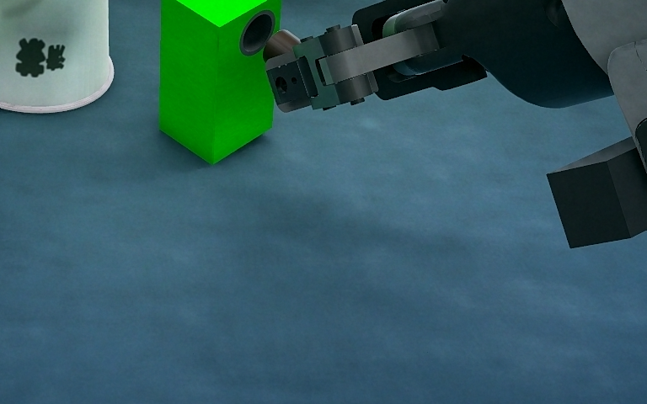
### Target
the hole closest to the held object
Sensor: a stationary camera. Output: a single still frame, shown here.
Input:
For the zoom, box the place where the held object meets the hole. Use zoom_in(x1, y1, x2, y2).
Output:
zoom_in(220, 0, 320, 100)
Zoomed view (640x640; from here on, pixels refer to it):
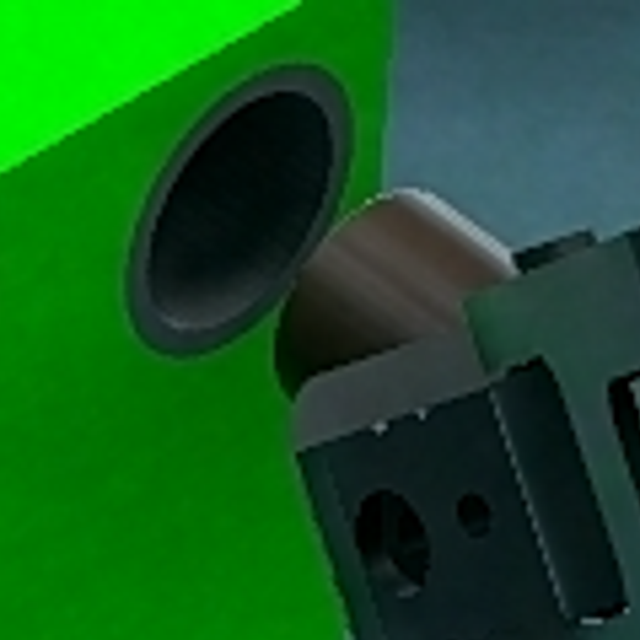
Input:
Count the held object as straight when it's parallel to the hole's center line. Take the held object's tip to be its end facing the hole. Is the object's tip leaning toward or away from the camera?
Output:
It's leaning away from the camera.
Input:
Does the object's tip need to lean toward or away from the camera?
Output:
It needs to lean toward the camera.
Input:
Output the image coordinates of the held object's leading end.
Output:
[364, 299]
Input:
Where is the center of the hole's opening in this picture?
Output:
[240, 211]
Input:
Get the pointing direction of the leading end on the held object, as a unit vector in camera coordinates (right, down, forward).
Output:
[-0.68, -0.52, 0.51]
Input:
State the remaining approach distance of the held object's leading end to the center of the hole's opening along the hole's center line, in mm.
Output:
10.8 mm
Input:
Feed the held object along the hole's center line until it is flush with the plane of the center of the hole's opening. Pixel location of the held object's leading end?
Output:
[240, 221]
